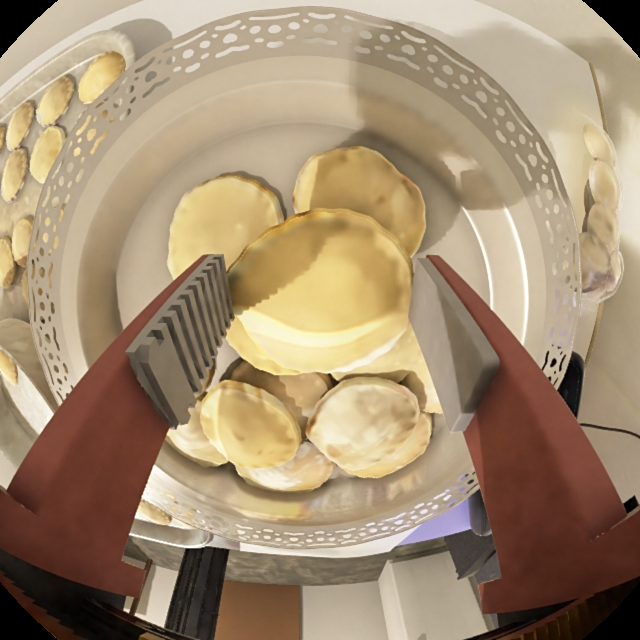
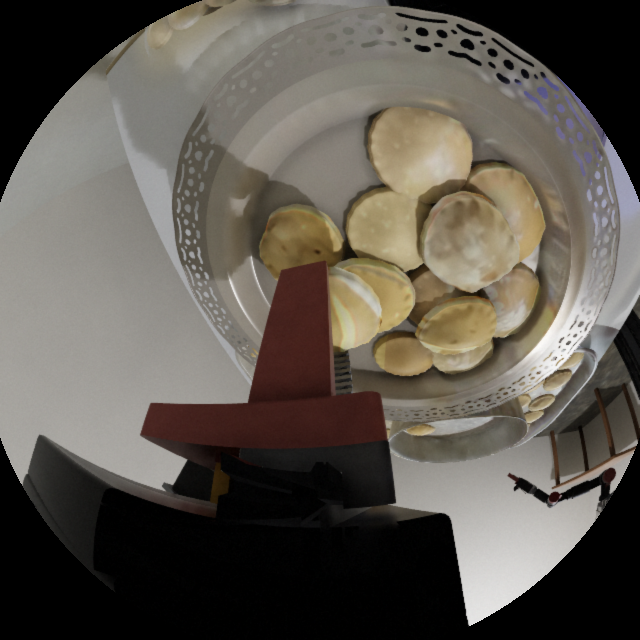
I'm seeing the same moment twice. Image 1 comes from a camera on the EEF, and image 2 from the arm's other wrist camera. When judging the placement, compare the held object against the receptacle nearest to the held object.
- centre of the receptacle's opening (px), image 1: (300, 342)
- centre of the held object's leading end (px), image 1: (319, 298)
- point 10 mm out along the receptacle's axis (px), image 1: (299, 353)
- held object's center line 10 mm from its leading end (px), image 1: (317, 310)
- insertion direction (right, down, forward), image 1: [-0.04, -0.31, 0.95]
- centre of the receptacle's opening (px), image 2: (380, 300)
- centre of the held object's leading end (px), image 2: (332, 315)
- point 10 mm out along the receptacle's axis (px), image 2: (379, 312)
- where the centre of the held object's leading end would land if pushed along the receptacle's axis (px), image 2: (340, 291)
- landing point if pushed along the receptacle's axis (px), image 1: (317, 284)

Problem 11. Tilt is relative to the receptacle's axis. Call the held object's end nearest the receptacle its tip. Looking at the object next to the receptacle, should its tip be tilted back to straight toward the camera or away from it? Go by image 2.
Its tip should be tilted back away from the camera.

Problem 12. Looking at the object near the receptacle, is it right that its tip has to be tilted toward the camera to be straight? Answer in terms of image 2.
No

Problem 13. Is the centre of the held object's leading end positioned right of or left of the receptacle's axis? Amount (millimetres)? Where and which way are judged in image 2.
left, 23.0 mm

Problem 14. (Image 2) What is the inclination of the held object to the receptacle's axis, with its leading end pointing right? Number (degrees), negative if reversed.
-6

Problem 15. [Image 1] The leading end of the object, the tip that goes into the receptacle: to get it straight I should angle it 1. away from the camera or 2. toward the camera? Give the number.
1

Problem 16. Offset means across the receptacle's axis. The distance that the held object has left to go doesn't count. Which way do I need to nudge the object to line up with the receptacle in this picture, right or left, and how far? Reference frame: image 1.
Left, 6.1 mm

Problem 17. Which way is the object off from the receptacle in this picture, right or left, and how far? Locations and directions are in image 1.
Right, 6.1 mm
